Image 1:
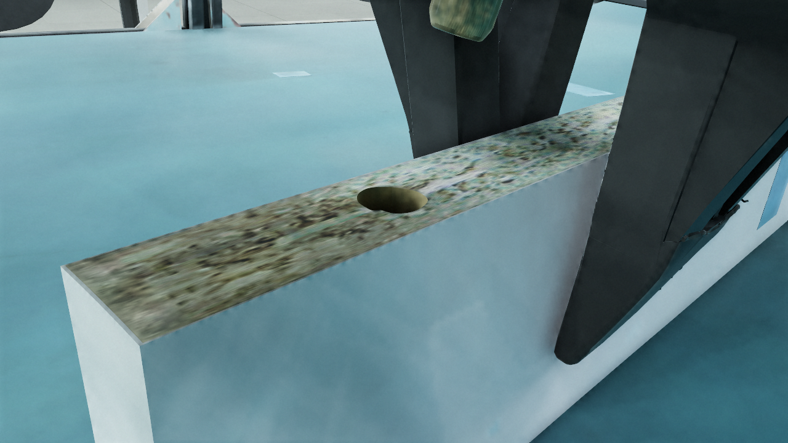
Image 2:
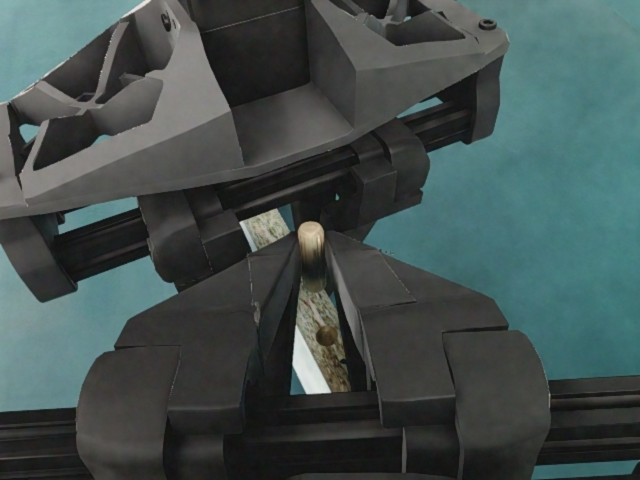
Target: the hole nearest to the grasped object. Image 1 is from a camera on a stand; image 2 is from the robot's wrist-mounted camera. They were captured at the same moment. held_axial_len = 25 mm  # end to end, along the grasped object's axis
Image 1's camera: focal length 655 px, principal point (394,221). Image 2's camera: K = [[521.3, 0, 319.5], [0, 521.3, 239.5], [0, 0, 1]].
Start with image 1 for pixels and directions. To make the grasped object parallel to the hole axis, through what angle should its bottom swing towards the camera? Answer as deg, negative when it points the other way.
-7
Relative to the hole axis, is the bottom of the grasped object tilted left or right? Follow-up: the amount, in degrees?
13 degrees left
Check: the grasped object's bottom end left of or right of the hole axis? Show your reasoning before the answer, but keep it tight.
Bottom at (456,35), hole at (392,199)
Gap along the axis ≈ 18.4 mm
Pushed straight in, it lands at (440,183)
Its miss has a component of 46.5 px right
Scale that way ≈ 8.15 px/mm
Offset = 46.5 / 8.15 = 5.7 mm
So: Right
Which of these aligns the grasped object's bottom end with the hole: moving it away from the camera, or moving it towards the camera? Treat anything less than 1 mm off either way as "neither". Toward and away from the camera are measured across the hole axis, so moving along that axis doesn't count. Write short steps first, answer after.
Image 1: bottom at (456,35), hole at (392,199)
Image 2: bottom at (314,287), hole at (326,335)
Let g be the gap along the axis, d the offset away from image 1's camera, and s the offset to the right in image 1
s ≈ 5.7 mm
In image 1 it looks 19.3 mm out along the axis: 0.91 g + 0.41 d - 0.02 s = 19.3
In image 2 it looks -3.3 mm across the axis (right is positive): -0.91 d + 0.42 s = -3.3
Solving: g = 18.5 mm, d = 6.3 mm
So: Towards
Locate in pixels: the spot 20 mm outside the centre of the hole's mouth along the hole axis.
(404,26)
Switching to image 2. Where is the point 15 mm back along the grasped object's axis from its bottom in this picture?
(312,251)
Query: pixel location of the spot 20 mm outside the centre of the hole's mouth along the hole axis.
(325,304)
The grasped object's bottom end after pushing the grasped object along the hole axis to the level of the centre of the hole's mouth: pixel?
(316,316)
